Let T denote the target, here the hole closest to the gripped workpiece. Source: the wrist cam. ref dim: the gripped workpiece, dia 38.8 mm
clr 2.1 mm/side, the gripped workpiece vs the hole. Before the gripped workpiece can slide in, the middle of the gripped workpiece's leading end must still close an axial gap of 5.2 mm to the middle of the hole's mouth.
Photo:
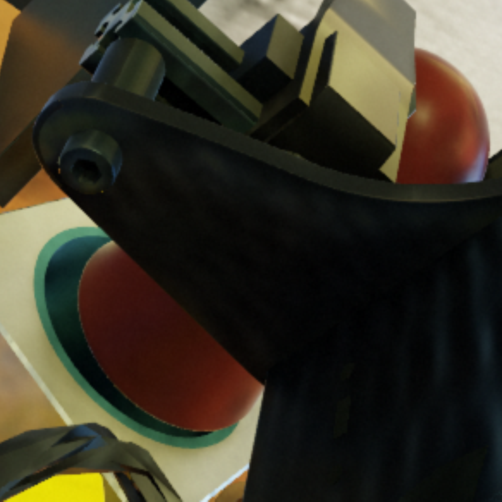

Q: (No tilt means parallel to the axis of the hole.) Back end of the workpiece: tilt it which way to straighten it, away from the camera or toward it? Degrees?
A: Away from the camera, 7.7°
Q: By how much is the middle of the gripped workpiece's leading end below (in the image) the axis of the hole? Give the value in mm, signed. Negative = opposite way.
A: 3.1
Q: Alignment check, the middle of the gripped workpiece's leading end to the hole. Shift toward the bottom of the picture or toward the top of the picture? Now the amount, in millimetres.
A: 3.1 mm up
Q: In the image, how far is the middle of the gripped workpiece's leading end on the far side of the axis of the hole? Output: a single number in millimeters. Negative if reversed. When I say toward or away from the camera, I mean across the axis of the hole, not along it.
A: -2.0
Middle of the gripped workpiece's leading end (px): (172,333)
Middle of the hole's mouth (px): (145,332)
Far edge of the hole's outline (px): (193,291)
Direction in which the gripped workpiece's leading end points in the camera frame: [-0.68, 0.58, 0.45]
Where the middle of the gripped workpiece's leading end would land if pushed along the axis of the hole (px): (152,349)
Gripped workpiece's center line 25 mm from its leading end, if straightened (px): (268,248)
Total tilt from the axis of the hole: 7.7°
